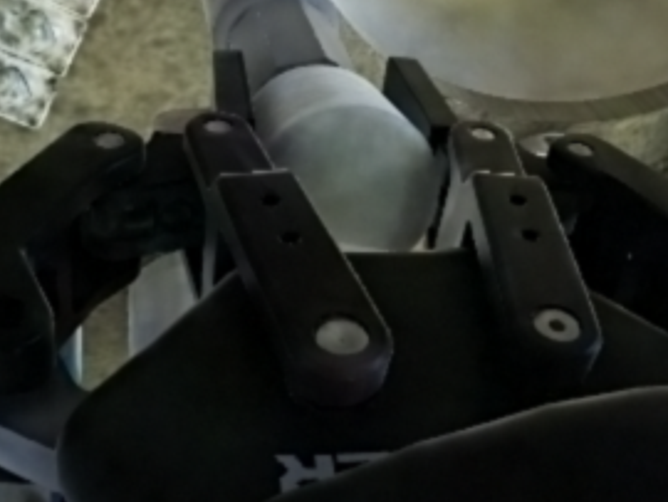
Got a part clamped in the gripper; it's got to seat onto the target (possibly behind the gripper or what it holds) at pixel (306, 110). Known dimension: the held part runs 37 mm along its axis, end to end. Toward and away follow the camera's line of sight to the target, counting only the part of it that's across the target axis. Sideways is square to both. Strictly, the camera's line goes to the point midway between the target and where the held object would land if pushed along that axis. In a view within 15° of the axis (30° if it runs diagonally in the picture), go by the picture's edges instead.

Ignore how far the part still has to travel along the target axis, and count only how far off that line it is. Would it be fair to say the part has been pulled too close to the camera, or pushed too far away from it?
pulled
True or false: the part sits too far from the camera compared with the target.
False
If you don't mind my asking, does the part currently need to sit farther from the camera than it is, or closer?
farther
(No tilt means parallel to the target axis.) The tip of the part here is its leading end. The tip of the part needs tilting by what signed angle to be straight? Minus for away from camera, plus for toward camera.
+21°
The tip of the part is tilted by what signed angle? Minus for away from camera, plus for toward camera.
-21°
